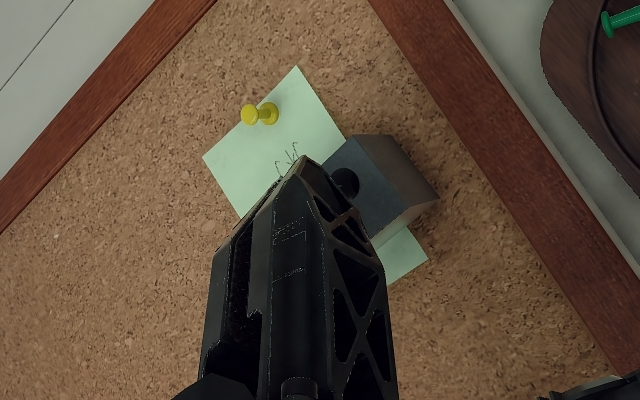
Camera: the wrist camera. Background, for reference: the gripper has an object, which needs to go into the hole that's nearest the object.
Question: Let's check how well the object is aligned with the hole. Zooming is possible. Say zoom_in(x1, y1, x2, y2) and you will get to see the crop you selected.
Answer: zoom_in(300, 130, 400, 230)
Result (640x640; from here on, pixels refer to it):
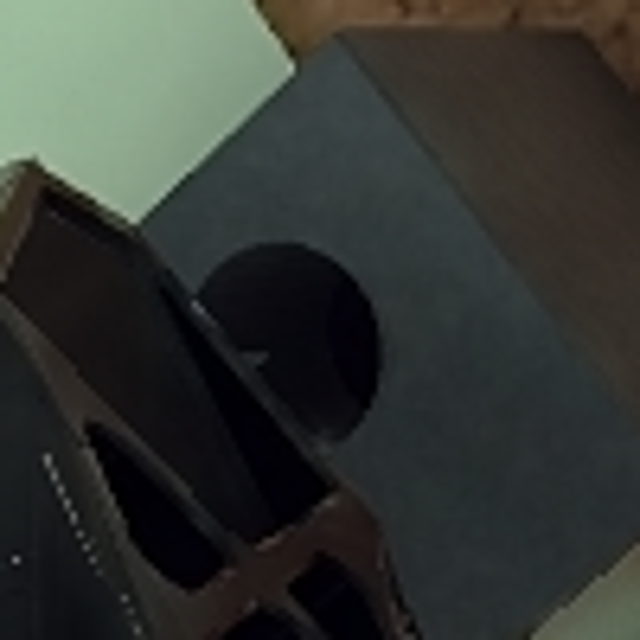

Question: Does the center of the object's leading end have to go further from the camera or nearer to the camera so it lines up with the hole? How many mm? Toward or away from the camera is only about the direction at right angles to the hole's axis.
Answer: Nearer, 0.2 mm

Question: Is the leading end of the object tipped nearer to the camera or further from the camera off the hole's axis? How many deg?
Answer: Nearer, 6°

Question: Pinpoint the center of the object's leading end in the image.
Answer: (267, 355)

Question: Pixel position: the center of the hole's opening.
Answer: (281, 352)

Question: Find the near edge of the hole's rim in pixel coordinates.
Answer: (380, 336)

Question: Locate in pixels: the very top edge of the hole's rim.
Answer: (263, 242)

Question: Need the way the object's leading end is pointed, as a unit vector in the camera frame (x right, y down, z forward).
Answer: [0.57, -0.15, 0.81]

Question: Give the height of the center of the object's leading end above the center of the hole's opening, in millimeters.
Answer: 1.0 mm

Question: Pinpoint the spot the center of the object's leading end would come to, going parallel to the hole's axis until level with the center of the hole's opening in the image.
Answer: (277, 354)
